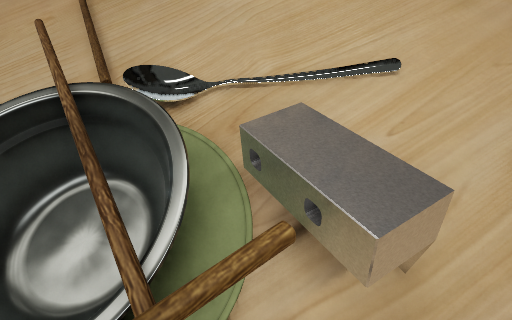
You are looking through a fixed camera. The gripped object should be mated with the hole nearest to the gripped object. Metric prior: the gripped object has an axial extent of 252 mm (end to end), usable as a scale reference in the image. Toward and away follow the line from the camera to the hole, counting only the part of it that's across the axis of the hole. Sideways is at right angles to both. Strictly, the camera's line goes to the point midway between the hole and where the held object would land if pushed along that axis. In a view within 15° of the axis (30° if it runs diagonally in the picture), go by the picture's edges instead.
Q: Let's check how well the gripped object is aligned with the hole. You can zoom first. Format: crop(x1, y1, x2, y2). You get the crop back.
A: crop(210, 150, 350, 290)
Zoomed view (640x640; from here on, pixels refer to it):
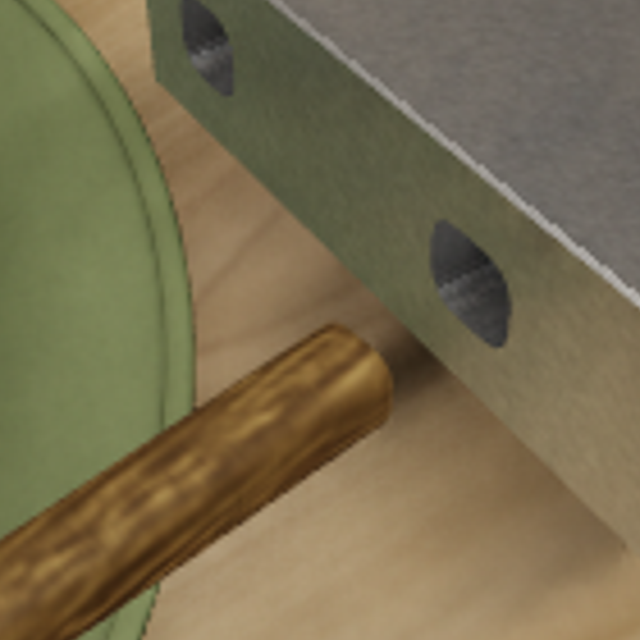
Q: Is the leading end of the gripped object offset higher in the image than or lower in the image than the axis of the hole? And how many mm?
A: lower, 1.7 mm
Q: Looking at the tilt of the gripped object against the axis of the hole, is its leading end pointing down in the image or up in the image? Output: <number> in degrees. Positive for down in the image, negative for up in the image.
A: -5
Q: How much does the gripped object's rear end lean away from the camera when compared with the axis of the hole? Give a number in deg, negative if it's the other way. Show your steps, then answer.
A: If it were straight, the gripped object would be seen about 67° from end-on
It's seen about 62° from end-on
Its rear end leans 67 - 62 = 5° towards the camera, so its leading end points away from the camera
Final answer: -5
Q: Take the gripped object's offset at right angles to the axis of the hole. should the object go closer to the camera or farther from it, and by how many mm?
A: farther from the camera, 1.6 mm
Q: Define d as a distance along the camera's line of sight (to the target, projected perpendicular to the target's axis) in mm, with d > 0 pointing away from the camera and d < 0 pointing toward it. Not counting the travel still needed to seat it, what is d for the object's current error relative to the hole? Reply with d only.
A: -1.6
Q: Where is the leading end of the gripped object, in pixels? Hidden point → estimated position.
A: (362, 368)
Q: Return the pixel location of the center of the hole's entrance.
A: (469, 284)
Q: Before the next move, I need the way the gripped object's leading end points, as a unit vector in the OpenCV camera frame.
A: [0.78, -0.40, 0.49]
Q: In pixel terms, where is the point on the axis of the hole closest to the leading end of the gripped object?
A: (343, 351)
